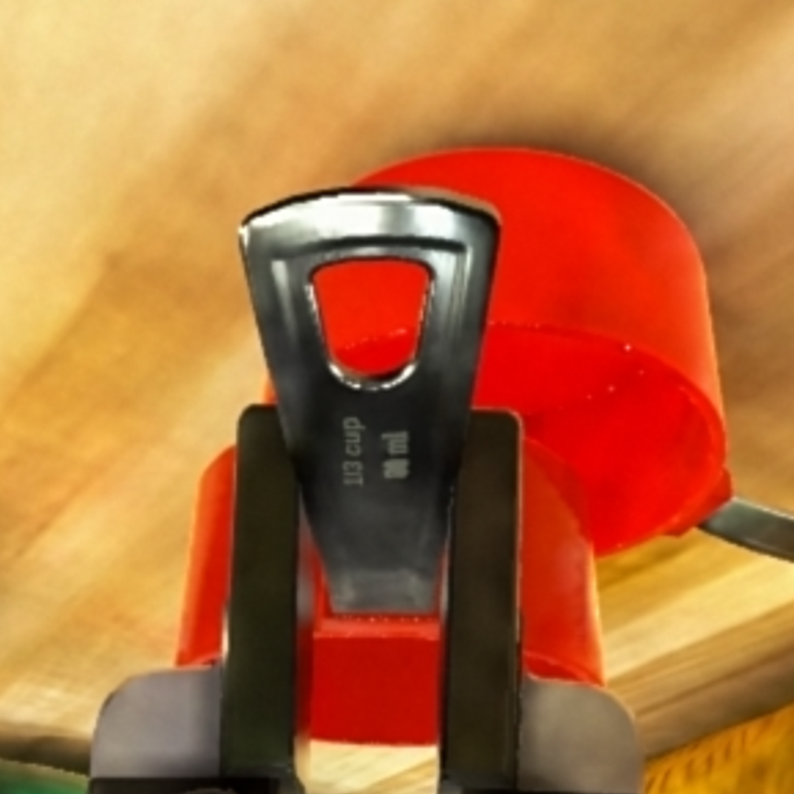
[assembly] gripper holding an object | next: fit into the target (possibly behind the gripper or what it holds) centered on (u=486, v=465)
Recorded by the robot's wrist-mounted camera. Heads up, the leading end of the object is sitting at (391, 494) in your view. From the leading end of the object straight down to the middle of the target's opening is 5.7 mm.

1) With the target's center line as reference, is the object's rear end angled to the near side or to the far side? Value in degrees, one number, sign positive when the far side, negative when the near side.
7

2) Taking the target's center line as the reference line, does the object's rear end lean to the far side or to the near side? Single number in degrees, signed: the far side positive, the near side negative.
7

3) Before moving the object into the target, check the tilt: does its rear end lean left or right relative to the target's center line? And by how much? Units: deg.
1° right

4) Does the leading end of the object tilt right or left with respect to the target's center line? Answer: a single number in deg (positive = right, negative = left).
-1
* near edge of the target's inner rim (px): (499, 330)
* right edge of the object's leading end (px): (584, 496)
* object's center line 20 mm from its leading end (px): (388, 617)
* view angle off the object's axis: 66°
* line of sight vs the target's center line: 58°
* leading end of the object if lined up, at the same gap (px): (486, 497)
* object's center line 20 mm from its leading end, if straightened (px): (384, 611)
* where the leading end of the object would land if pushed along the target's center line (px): (392, 462)
